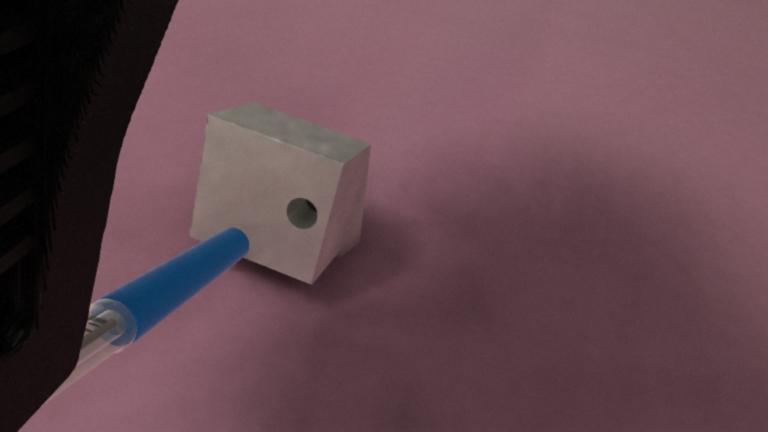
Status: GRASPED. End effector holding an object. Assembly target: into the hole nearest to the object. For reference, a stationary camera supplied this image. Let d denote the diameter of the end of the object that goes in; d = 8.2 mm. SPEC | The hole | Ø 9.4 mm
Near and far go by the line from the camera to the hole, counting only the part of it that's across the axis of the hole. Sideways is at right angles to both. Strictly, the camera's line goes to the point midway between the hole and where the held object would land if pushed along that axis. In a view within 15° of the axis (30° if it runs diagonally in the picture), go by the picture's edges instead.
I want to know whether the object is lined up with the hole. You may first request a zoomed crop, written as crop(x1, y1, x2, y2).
crop(140, 170, 370, 400)
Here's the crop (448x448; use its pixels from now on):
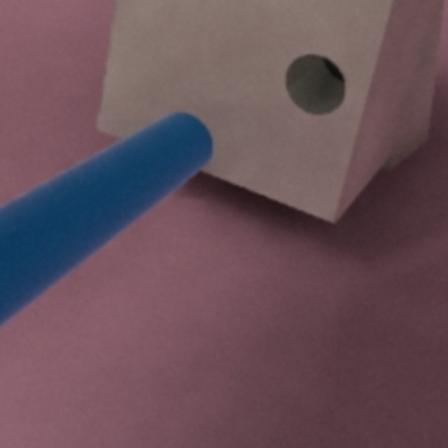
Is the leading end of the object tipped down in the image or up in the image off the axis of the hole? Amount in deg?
down, 2°
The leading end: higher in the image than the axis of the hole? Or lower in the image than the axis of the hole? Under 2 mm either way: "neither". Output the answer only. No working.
higher
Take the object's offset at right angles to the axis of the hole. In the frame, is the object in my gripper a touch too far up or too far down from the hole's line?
up
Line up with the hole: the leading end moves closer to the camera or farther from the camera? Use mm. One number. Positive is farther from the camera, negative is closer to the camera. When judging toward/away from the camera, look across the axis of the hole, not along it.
-3
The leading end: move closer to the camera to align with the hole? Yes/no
yes
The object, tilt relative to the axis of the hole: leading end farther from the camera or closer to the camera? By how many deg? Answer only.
farther, 3°
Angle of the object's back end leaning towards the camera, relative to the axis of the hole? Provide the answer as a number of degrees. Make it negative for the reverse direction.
3
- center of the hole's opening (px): (315, 84)
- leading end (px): (186, 140)
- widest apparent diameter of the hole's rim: 64 px
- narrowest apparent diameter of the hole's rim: 56 px
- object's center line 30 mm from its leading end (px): (31, 242)
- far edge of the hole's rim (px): (293, 101)
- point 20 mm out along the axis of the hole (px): (255, 134)
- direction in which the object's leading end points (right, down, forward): [0.21, -0.27, 0.94]
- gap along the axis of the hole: 28 mm
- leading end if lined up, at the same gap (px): (228, 157)
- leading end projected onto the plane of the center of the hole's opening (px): (280, 71)
